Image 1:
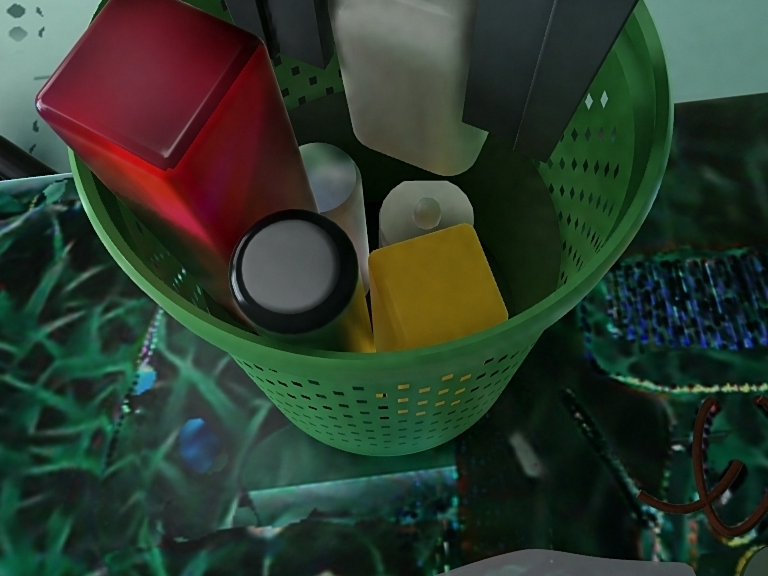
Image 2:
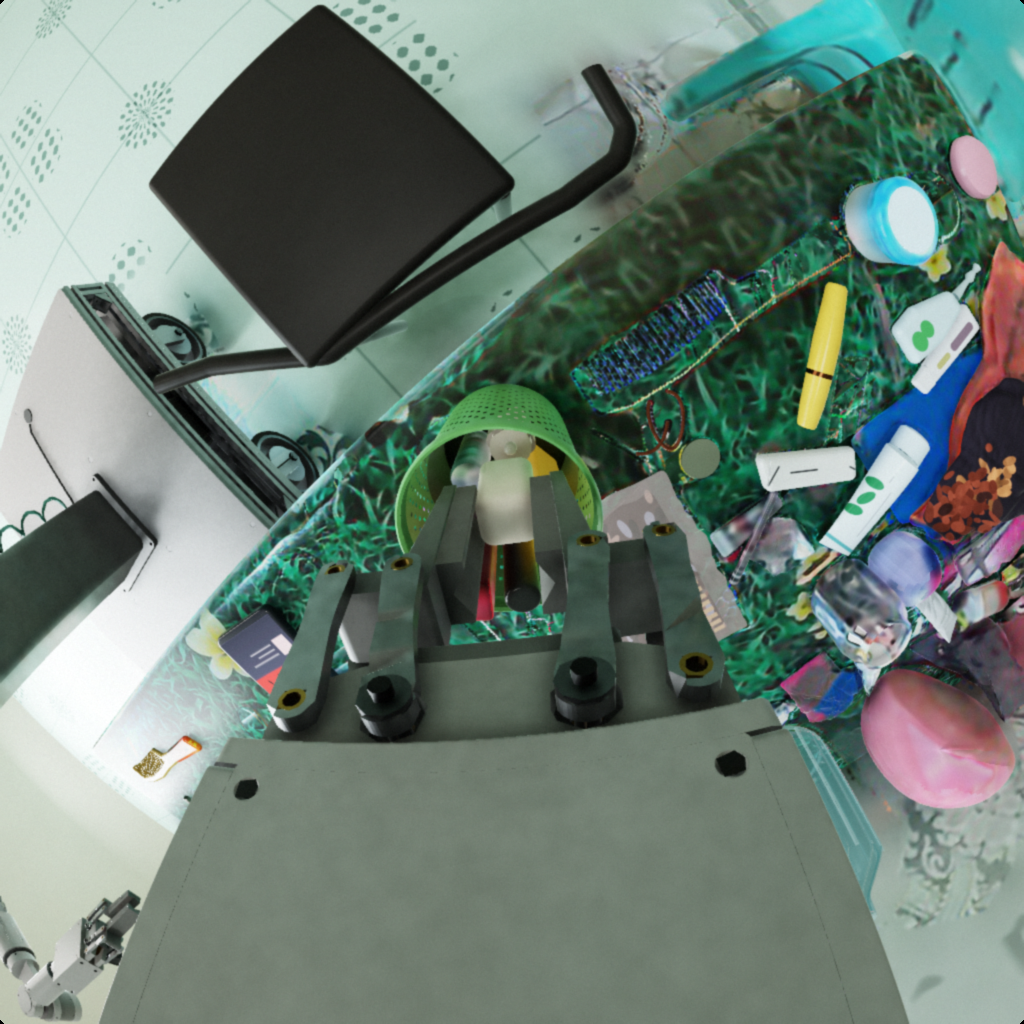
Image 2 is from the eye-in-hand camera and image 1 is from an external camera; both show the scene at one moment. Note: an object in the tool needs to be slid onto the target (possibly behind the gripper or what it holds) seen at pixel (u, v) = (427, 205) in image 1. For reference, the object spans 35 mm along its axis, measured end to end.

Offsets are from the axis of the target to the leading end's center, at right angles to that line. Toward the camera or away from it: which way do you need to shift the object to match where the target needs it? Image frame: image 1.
Away
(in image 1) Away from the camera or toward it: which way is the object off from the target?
toward
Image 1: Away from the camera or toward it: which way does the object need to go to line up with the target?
away
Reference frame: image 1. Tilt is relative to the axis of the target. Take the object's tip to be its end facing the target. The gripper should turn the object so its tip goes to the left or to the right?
So the tip goes to the left.
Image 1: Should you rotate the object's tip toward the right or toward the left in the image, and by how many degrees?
Toward the left, 2°
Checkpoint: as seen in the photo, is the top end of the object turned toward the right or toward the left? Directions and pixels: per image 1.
left
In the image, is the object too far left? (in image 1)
Yes
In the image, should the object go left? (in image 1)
No
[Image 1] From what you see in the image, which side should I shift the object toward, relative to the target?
The right
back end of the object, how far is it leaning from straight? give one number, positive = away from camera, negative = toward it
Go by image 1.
-4°
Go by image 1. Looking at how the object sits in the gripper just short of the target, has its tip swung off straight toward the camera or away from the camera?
Its tip has swung 4° away from the camera.
